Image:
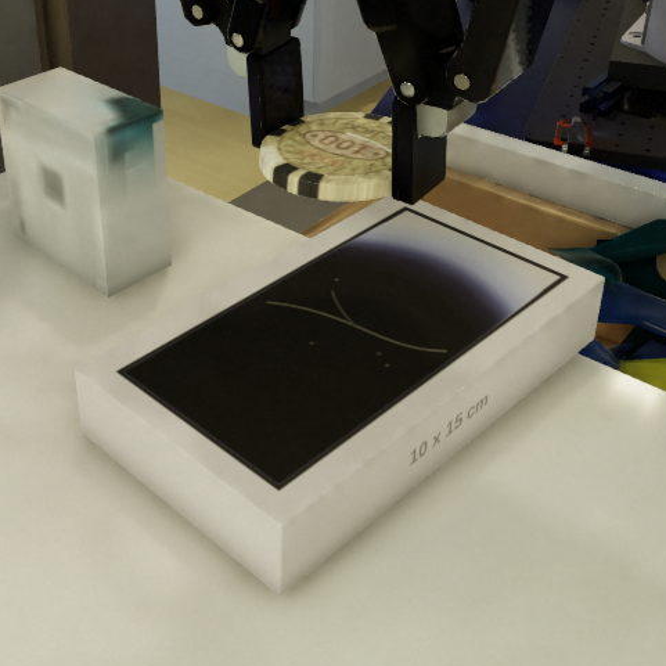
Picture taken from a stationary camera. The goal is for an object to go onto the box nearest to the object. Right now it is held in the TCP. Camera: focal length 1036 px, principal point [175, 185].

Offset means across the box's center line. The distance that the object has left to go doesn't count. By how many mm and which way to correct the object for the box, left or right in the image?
5.1 mm right
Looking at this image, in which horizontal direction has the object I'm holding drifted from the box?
To the left.
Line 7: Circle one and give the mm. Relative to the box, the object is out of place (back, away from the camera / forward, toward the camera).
Back, away from the camera, 15.7 mm
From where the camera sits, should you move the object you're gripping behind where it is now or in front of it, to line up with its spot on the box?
In front
